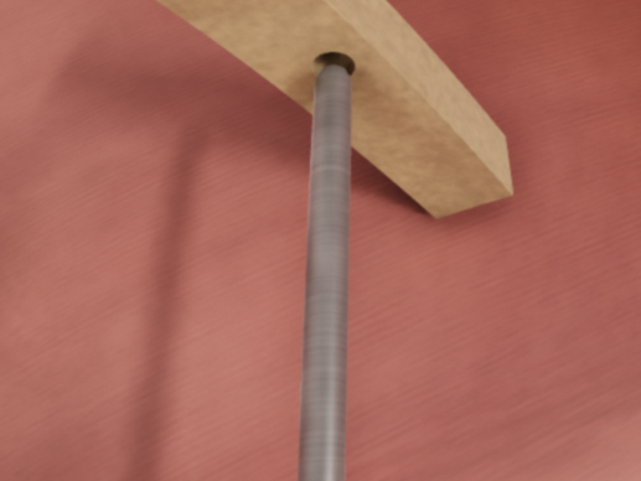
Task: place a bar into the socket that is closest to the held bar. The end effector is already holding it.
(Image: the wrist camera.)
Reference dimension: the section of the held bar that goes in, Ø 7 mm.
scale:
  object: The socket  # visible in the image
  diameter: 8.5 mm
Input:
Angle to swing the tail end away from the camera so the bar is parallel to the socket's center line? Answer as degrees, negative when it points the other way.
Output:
1
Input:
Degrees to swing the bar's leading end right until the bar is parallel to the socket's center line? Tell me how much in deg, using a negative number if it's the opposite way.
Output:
-1
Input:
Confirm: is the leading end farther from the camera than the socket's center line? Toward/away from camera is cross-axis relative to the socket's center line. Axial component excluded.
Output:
No
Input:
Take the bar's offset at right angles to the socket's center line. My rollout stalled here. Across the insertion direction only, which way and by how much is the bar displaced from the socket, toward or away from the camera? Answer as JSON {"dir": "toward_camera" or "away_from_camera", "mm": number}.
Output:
{"dir": "toward_camera", "mm": 1.6}
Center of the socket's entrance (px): (333, 66)
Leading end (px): (333, 73)
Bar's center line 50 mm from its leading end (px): (326, 299)
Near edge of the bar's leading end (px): (333, 62)
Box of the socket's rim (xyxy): [311, 52, 355, 80]
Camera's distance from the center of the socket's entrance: 14.8 cm
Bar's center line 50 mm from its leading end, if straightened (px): (333, 301)
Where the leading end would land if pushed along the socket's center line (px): (333, 61)
